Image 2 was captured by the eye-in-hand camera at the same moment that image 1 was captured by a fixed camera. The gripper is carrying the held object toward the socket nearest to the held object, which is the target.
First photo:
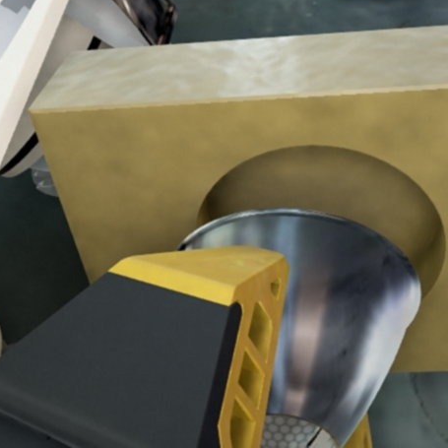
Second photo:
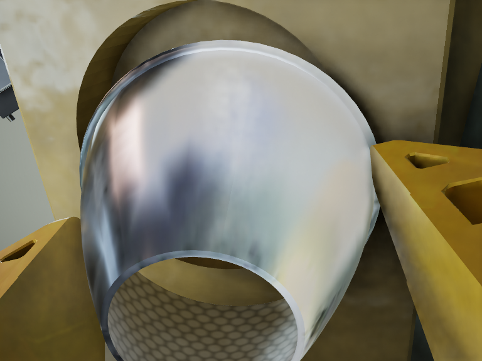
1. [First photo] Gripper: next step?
Tilt the held object's back end 9.0 degrees closer to the camera, pivoting on its leading end. Shift the held object 6 mm right and 10 mm closer to the camera. Then push it straight in.

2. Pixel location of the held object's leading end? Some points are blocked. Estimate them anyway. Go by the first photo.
(293, 291)

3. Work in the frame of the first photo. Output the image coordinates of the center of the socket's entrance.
(319, 247)

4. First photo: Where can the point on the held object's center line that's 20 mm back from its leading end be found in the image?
(287, 352)

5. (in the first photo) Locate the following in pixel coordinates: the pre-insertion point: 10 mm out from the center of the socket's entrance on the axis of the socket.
(317, 271)

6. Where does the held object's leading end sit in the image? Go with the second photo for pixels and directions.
(228, 196)

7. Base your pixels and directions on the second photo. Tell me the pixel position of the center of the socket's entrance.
(204, 153)

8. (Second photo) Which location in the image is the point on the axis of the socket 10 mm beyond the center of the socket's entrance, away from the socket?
(192, 168)

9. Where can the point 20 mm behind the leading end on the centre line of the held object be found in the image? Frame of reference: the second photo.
(219, 241)

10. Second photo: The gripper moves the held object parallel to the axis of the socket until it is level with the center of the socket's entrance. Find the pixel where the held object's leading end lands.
(236, 181)

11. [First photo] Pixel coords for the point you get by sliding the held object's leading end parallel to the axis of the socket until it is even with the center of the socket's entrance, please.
(296, 268)

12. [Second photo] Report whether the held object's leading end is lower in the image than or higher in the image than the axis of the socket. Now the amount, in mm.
7 mm lower

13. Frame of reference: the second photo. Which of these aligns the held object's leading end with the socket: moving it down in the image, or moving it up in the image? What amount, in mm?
7 mm up
